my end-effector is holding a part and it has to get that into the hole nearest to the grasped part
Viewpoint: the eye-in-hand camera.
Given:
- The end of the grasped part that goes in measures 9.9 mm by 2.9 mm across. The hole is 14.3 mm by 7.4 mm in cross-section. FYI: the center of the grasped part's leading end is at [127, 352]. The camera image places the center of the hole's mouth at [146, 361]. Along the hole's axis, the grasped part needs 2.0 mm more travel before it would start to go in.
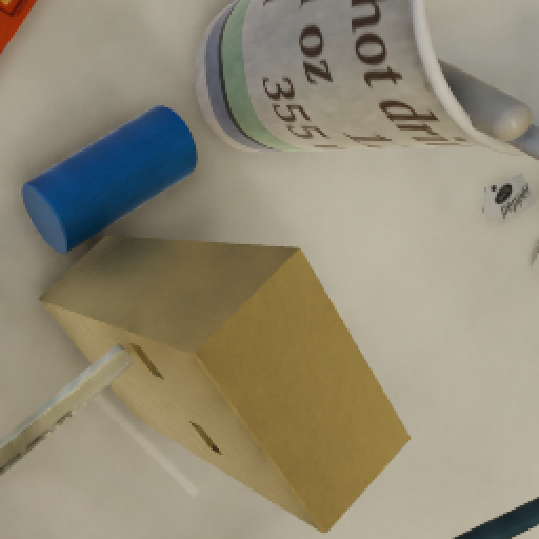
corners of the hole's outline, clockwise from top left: [127, 341], [139, 346], [165, 380], [153, 374]
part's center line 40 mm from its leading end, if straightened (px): [31, 446]
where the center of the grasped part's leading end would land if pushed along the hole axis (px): [132, 347]

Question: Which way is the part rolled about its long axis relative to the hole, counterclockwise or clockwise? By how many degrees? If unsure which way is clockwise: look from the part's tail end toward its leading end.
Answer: Hard to tell from this view: probably between 36.0 degrees clockwise and 6.0 degrees clockwise. I'd look again from closer, or from another side.

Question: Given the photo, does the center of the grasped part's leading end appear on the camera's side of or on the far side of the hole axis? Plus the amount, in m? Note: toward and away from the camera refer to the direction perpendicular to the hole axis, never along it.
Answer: Can't tell exactly from this view: probably between 0.0030 m to the camera's side and 0.0090 m to the far side. A closer look or another angle would help.
